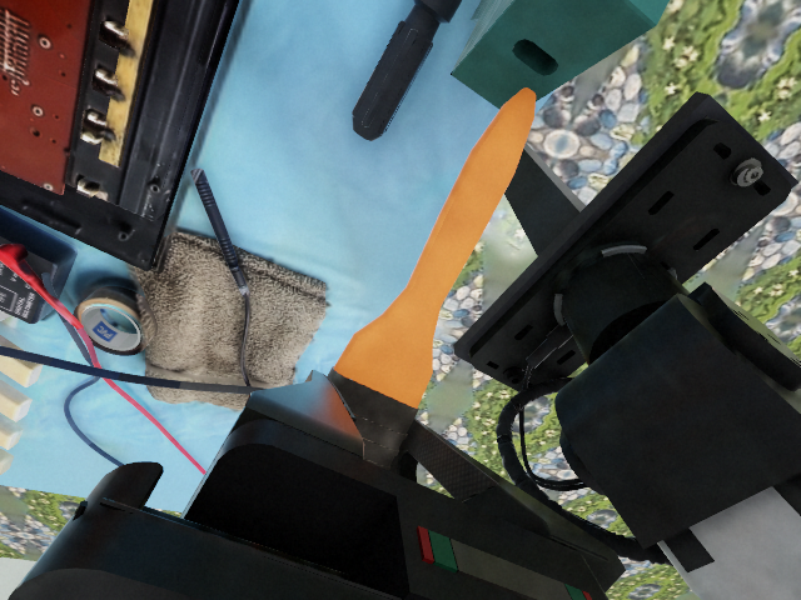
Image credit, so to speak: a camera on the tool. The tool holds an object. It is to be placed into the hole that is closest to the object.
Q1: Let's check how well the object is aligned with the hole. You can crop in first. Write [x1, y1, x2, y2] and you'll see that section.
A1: [390, 0, 650, 260]
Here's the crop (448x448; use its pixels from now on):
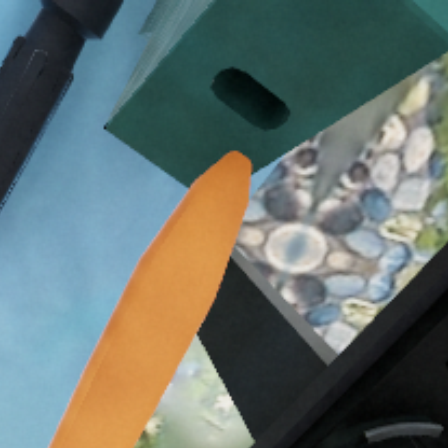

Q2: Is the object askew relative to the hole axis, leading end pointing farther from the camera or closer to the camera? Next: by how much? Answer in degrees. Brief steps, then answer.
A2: If it were straight, the object would be seen about 59° from end-on
It's seen about 57° from end-on
Its back end leans 59 - 57 = 2° closer to the camera, so its leading end points farther from the camera
Answer: 2° farther

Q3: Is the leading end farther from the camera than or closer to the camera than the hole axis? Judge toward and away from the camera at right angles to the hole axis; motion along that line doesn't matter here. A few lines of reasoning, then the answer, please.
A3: Leading end at [238, 161], hole at [249, 100]
Gap along the axis ≈ 7.5 mm
Pushed straight in, it lands at [254, 128]
Its miss has a component of 23.6 px farther from the camera
Scale that way ≈ 3.36 px/mm
Offset = 23.6 / 3.36 = 7.0 mm
Answer: farther
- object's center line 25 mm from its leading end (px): [182, 268]
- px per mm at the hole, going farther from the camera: 3.5
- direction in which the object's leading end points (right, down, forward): [0.46, -0.89, 0.04]
